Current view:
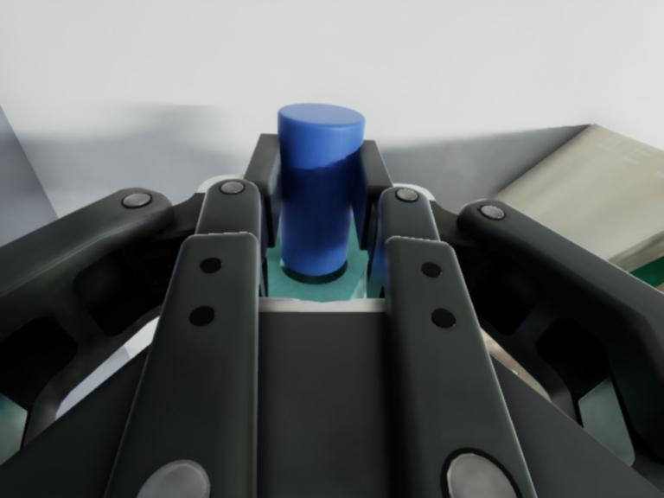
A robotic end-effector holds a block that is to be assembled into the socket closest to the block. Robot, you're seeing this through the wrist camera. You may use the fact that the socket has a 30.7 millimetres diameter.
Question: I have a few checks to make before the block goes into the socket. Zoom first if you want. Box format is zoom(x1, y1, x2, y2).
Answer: zoom(200, 50, 470, 320)
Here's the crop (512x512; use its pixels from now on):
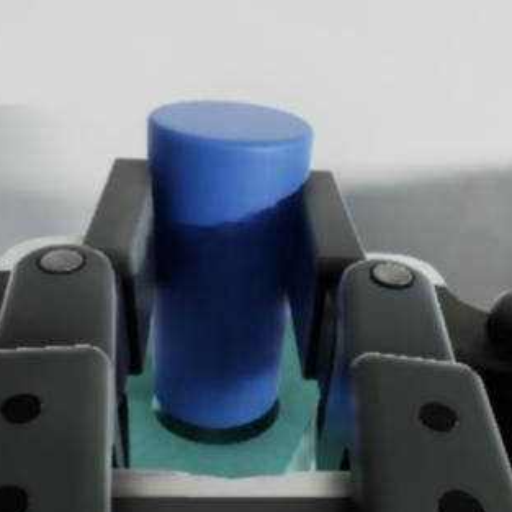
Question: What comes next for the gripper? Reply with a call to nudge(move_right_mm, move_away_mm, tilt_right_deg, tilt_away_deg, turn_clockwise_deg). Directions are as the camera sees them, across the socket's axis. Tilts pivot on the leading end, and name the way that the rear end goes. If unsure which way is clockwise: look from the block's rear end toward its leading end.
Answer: nudge(0.4, -0.2, -1, 2, 0)
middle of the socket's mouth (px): (216, 401)
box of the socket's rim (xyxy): [152, 365, 279, 445]
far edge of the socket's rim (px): (217, 365)
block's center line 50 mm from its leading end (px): (228, 176)
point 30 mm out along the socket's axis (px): (220, 289)
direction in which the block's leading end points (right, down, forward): [-0.08, 0.79, 0.60]
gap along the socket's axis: 4 mm
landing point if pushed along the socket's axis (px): (215, 401)
